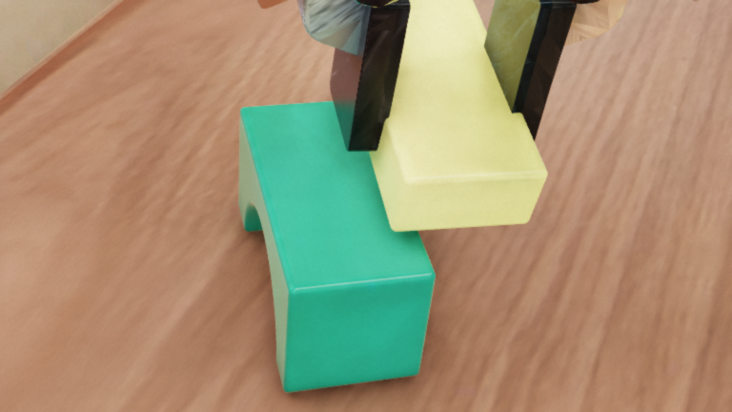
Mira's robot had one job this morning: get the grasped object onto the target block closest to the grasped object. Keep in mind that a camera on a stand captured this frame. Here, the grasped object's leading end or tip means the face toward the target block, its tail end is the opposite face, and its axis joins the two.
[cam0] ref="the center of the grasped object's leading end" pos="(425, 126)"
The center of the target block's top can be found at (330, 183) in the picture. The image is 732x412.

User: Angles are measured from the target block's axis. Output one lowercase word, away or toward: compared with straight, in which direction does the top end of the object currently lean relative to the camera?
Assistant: toward

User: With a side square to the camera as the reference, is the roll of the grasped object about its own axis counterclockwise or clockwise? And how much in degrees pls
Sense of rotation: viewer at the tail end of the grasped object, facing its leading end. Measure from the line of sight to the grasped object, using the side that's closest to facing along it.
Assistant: 22.4 deg counterclockwise

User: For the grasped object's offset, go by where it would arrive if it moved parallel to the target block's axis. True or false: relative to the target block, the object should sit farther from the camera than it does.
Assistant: False

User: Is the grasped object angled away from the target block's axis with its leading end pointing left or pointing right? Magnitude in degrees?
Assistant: 3.5 deg left
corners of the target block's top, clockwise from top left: (239, 104), (366, 95), (437, 275), (285, 291)
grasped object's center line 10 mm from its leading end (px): (433, 91)
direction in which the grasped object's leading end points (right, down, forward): [-0.13, 0.69, 0.72]
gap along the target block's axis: 0.0054 m
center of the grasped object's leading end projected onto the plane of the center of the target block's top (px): (422, 146)
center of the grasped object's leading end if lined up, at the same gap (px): (331, 162)
